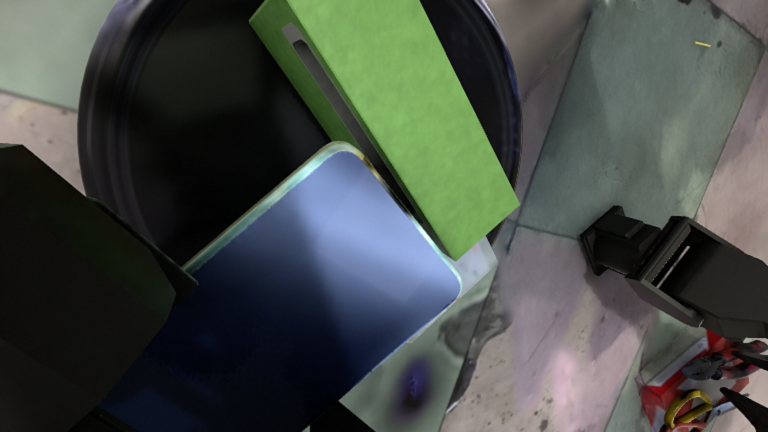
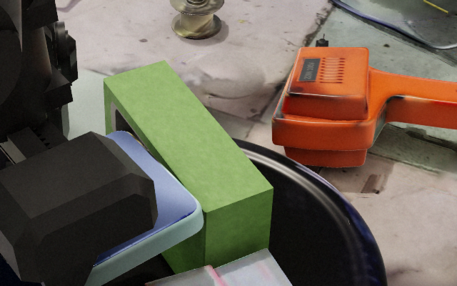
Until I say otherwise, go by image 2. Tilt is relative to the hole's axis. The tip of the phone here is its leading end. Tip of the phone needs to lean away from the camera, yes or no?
Yes
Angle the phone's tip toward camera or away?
away
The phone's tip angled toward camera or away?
toward
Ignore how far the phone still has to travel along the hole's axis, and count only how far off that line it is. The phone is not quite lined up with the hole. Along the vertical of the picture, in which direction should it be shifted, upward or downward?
Upward
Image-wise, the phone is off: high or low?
Low
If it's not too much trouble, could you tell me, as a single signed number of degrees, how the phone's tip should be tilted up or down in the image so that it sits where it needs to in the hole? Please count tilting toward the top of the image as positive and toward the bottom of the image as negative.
-8°
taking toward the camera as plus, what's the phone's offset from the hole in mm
+34.4 mm
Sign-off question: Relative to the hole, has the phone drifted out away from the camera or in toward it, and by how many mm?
In toward the camera, 34.4 mm
